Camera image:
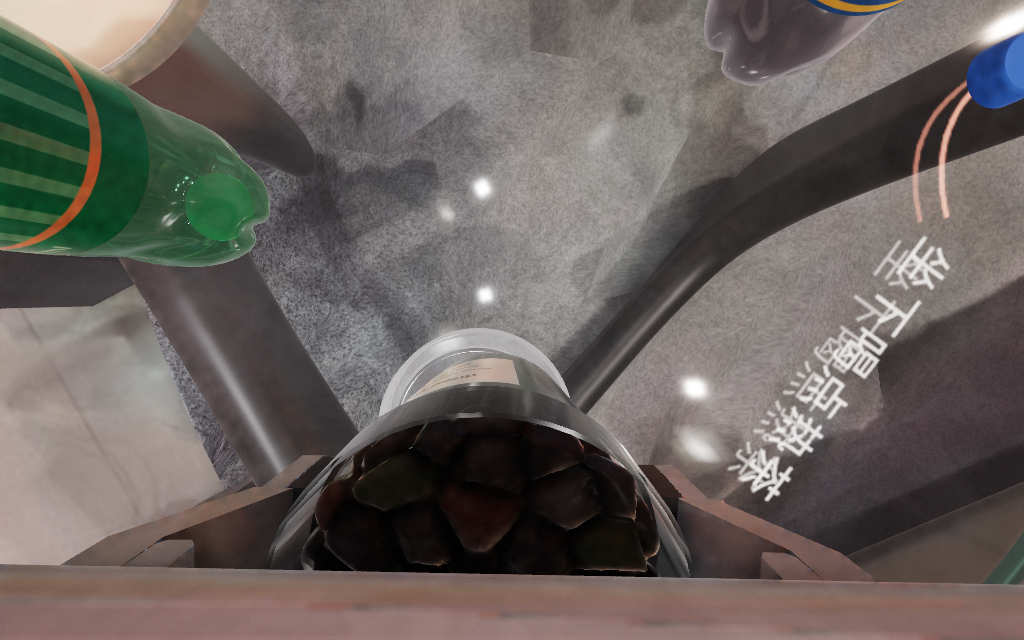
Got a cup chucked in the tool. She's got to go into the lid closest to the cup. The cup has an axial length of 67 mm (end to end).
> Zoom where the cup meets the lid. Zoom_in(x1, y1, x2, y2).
zoom_in(290, 230, 700, 640)
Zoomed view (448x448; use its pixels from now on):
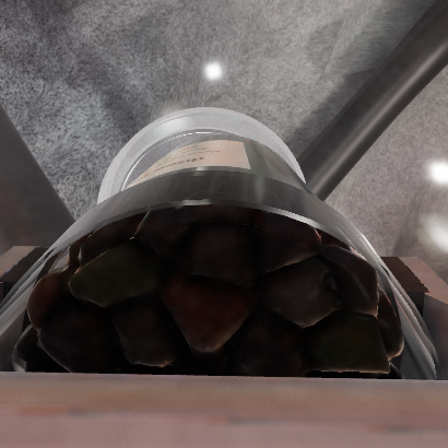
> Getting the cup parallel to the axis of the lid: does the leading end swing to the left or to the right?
right
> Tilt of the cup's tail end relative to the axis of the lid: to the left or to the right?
right
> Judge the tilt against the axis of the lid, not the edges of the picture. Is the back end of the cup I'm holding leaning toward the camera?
No.
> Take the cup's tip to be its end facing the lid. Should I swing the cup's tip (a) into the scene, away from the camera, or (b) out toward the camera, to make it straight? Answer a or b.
a
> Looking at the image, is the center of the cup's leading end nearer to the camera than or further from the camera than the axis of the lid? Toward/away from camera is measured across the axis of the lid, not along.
nearer
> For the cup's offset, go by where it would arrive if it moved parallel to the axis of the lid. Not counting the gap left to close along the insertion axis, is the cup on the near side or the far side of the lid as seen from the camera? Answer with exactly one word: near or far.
near
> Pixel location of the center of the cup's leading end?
(223, 213)
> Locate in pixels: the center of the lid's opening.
(203, 220)
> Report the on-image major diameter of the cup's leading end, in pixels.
163 px
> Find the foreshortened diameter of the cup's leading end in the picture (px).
154 px
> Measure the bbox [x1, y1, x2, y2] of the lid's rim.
[109, 127, 296, 310]
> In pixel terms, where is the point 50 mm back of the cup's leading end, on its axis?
(215, 333)
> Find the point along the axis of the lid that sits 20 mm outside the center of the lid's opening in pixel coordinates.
(196, 249)
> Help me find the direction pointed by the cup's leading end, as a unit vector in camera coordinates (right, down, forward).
[-0.02, -0.14, 0.99]
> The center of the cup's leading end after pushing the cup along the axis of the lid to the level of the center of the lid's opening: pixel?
(223, 209)
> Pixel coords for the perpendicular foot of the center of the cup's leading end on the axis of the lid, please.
(202, 224)
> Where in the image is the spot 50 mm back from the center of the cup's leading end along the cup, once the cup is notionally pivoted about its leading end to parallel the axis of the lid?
(210, 314)
